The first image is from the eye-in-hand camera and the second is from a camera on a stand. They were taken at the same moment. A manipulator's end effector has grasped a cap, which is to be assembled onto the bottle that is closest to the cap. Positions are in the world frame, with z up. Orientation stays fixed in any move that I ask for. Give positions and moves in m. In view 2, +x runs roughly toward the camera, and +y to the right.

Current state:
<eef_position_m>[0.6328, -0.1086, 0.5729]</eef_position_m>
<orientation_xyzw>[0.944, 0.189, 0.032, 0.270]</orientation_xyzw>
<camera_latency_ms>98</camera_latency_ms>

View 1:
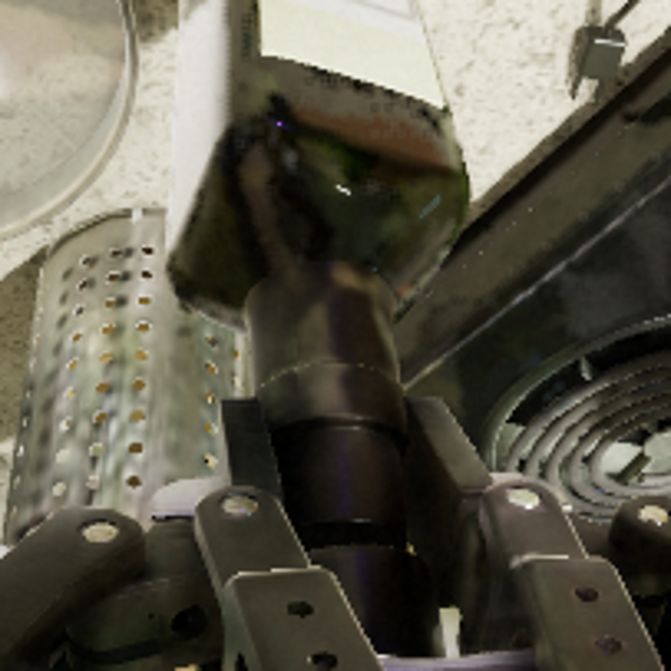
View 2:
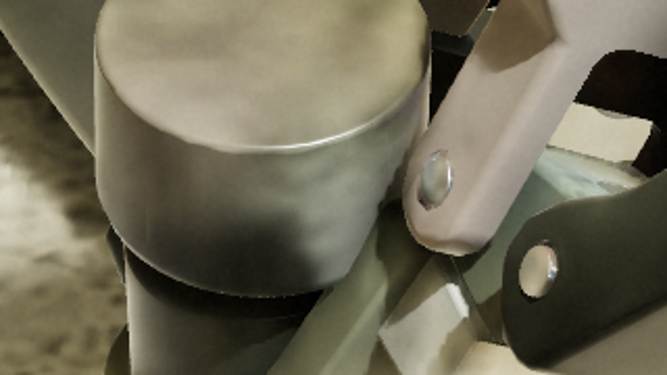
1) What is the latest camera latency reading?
98 ms
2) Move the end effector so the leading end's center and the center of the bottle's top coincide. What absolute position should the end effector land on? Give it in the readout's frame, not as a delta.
[0.6323, -0.1092, 0.5672]
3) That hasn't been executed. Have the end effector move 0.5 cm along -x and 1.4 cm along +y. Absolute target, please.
[0.6278, -0.0946, 0.5729]
